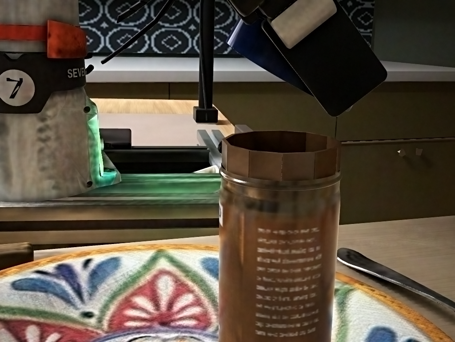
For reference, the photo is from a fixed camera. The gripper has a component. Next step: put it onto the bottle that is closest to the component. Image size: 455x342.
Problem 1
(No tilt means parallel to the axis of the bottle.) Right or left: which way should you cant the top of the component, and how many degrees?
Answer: Left, 27.0 degrees

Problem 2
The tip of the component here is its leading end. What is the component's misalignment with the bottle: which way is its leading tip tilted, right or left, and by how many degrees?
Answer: Left, 27.0 degrees

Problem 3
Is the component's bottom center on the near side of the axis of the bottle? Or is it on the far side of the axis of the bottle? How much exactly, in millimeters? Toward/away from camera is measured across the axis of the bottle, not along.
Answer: 2 mm to the near side

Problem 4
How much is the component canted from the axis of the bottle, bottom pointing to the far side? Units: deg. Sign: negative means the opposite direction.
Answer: 0.6
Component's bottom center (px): (287, 75)
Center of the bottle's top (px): (281, 139)
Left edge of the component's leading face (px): (226, 41)
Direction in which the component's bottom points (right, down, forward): [-0.47, 0.84, 0.28]
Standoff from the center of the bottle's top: 24 mm
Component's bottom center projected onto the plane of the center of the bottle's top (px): (284, 141)
